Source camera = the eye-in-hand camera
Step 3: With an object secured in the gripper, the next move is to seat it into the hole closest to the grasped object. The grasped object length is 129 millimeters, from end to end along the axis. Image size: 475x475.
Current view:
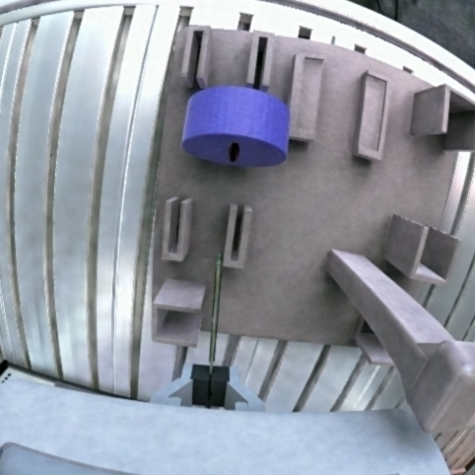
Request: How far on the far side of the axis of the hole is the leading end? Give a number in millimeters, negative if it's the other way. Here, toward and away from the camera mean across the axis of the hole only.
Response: 1.8

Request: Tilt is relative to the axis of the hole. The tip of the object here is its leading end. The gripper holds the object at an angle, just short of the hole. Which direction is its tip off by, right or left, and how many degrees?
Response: Left, 3 degrees

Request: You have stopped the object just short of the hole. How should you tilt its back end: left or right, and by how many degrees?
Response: Left, 3°

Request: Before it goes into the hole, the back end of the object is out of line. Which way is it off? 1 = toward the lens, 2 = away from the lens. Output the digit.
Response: 2

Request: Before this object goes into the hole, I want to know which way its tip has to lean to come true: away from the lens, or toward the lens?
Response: Away from the lens

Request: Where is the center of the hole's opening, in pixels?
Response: x=233, y=153

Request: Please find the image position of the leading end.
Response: x=219, y=260

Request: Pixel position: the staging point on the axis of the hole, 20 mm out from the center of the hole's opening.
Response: x=229, y=190

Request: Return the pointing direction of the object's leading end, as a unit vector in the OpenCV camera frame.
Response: [0.06, -0.93, -0.36]

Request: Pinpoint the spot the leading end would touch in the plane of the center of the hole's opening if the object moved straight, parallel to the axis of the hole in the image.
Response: x=232, y=153

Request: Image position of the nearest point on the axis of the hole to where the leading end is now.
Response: x=220, y=260

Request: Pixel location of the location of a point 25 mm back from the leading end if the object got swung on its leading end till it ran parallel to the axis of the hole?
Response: x=212, y=308
